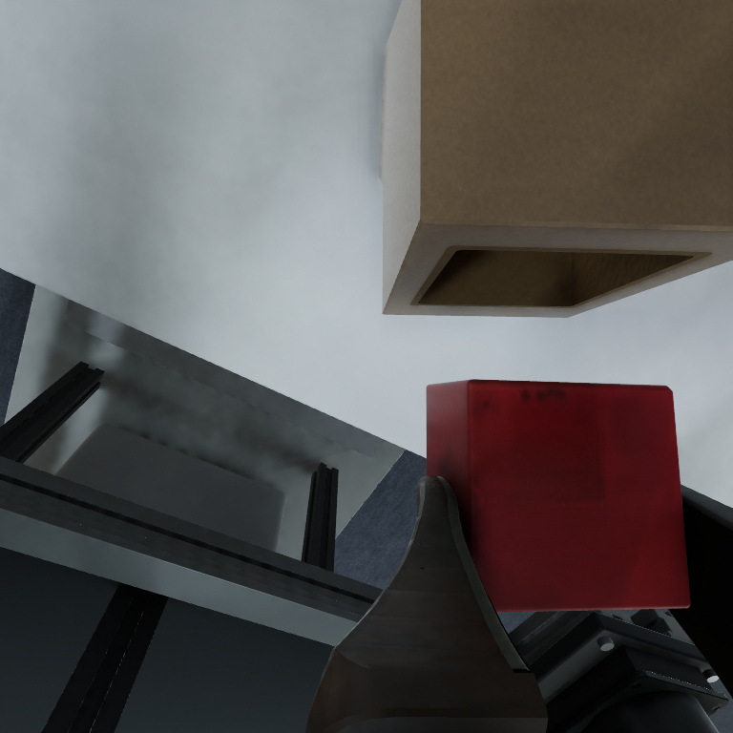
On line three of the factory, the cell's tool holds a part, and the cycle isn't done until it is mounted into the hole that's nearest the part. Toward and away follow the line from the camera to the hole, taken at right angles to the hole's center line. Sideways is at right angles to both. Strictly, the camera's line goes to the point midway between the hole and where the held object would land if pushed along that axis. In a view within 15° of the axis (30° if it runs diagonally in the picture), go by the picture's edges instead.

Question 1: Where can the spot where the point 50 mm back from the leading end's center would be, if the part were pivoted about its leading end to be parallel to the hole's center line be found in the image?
[531, 564]
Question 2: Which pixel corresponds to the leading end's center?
[528, 382]
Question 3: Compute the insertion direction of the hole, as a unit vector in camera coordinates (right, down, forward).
[0.01, -1.00, 0.06]
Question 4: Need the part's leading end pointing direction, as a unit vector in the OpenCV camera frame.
[0.00, -1.00, 0.07]
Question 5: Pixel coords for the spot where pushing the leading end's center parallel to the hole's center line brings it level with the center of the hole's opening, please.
[527, 288]
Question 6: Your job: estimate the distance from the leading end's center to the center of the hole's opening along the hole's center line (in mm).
26.9 mm
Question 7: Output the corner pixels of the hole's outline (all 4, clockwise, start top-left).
[457, 249], [700, 255], [570, 306], [416, 303]
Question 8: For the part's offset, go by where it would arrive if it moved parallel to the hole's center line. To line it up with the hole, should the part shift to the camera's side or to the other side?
the camera's side
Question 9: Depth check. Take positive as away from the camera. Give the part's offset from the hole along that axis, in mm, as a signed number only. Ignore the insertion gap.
+4.7
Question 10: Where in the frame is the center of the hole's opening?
[527, 284]
